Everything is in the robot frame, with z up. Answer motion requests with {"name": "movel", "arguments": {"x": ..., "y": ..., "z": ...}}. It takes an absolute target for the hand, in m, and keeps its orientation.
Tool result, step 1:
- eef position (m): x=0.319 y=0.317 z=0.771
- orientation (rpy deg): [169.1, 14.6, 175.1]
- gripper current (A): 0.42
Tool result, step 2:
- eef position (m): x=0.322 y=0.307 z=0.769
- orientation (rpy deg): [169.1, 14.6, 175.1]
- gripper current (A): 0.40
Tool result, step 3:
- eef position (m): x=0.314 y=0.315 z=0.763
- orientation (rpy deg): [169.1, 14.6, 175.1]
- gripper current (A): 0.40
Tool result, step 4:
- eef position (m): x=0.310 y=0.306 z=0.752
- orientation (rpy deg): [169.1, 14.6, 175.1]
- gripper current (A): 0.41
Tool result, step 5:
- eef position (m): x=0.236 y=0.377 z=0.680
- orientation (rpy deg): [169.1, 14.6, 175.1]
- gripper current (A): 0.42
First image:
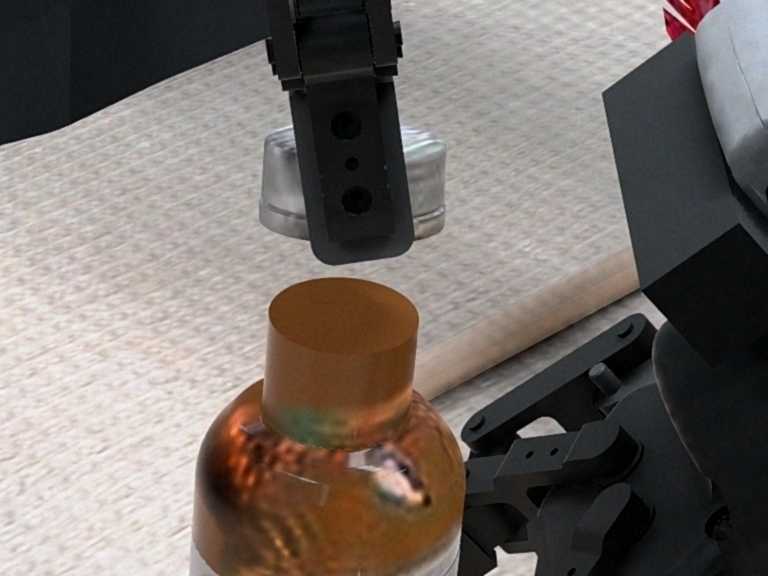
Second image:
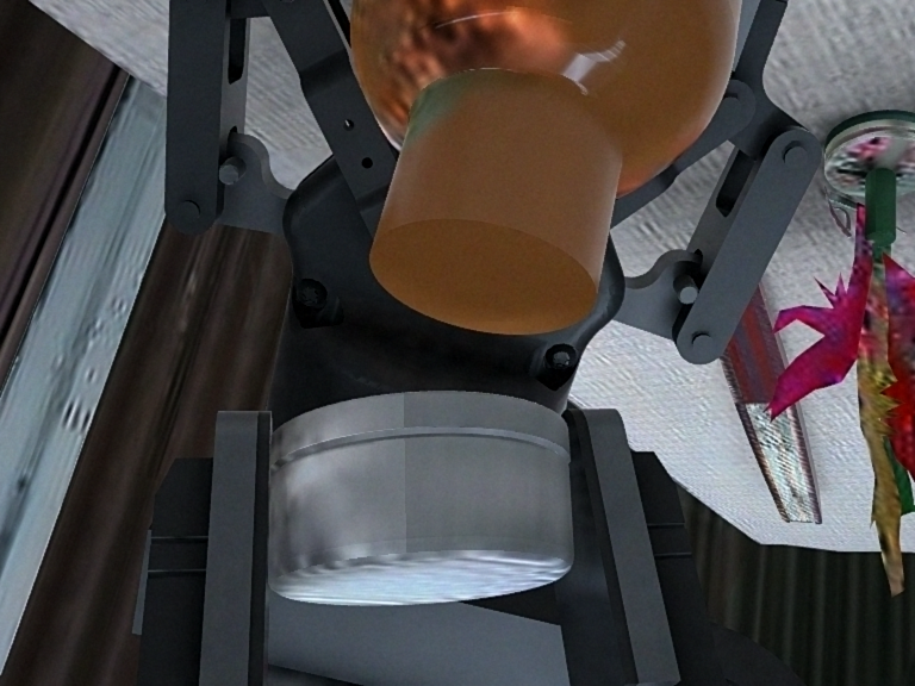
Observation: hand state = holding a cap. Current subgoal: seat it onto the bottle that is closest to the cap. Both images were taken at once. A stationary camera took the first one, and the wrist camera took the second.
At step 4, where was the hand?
x=0.310 y=0.306 z=0.752

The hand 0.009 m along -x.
{"name": "movel", "arguments": {"x": 0.227, "y": 0.377, "z": 0.680}}

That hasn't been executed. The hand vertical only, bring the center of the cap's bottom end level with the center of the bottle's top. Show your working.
Now at x=0.236 y=0.377 z=0.680
Move by x=0.000 y=0.000 z=-0.026
x: 0.236 + 0.000 = 0.236
y: 0.377 + 0.000 = 0.377
z: 0.680 - 0.026 = 0.654
Final answer: {"name": "movel", "arguments": {"x": 0.236, "y": 0.377, "z": 0.654}}
